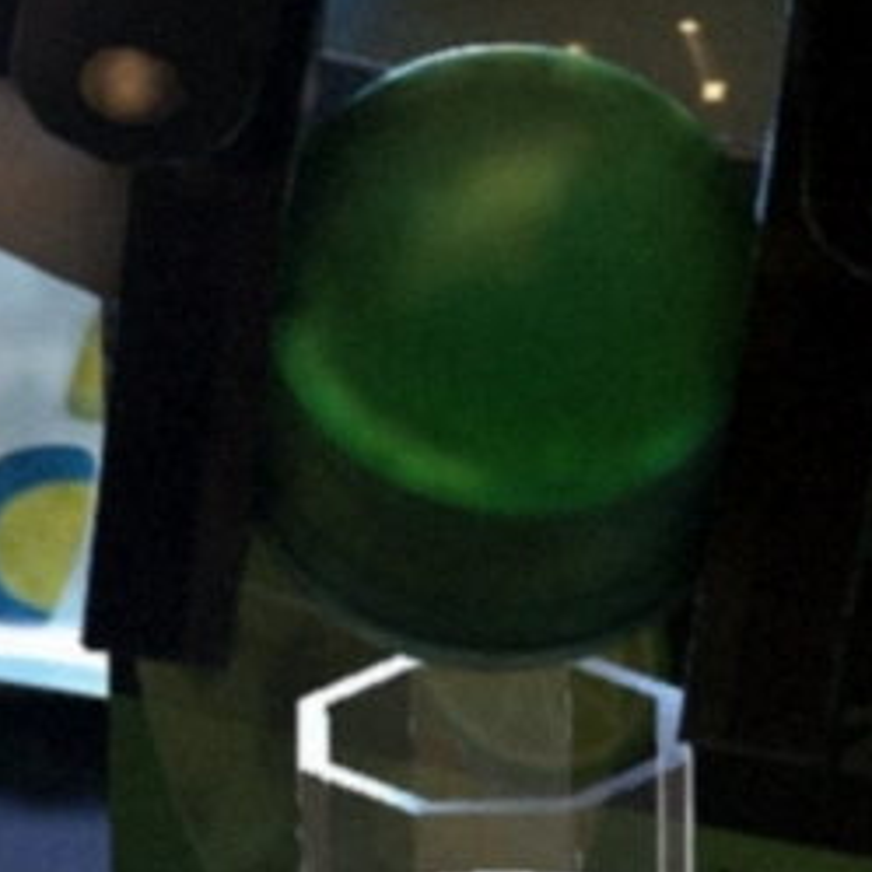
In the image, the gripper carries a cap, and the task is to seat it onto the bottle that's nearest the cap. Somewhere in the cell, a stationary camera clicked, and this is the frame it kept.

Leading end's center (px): (491, 437)
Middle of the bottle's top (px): (493, 730)
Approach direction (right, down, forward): [0.01, 0.91, 0.42]
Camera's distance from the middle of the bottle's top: 72.3 cm
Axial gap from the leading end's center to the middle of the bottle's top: 15.8 mm
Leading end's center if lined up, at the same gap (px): (488, 438)
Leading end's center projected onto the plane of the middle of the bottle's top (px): (496, 729)
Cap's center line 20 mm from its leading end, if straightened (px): (485, 60)

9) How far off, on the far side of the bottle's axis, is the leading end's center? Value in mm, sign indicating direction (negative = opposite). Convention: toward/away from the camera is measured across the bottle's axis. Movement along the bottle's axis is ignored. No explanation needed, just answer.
0.0

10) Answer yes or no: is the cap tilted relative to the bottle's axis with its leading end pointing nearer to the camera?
No

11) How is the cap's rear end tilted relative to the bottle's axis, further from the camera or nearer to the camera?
Nearer
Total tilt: 43°
